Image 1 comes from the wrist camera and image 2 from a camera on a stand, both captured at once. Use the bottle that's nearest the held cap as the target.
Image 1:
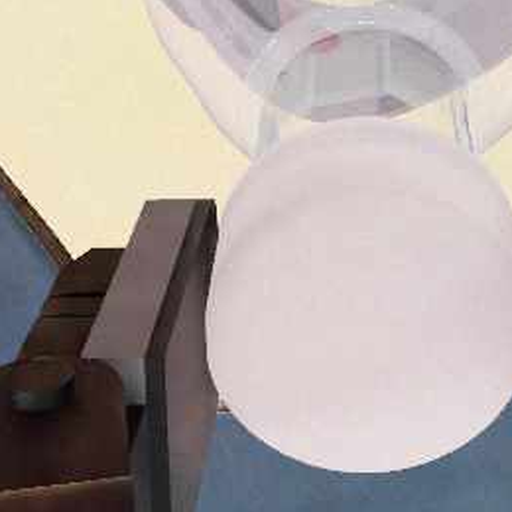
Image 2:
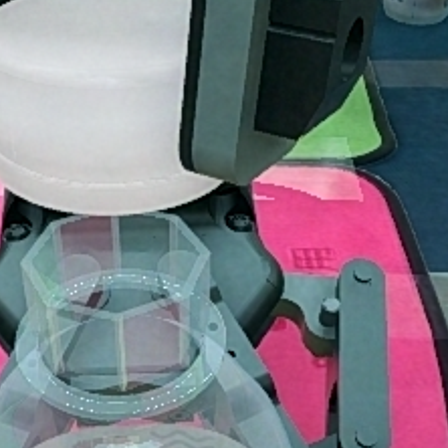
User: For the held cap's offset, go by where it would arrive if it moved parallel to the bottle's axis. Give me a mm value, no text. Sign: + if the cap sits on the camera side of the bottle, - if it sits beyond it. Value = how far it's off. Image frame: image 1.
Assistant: 1.5
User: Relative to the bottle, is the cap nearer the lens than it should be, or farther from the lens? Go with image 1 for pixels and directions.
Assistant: Nearer
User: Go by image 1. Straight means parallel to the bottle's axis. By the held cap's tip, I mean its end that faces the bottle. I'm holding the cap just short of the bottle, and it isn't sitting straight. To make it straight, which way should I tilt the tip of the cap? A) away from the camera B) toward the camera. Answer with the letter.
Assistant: B
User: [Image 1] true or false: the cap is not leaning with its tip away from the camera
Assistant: false
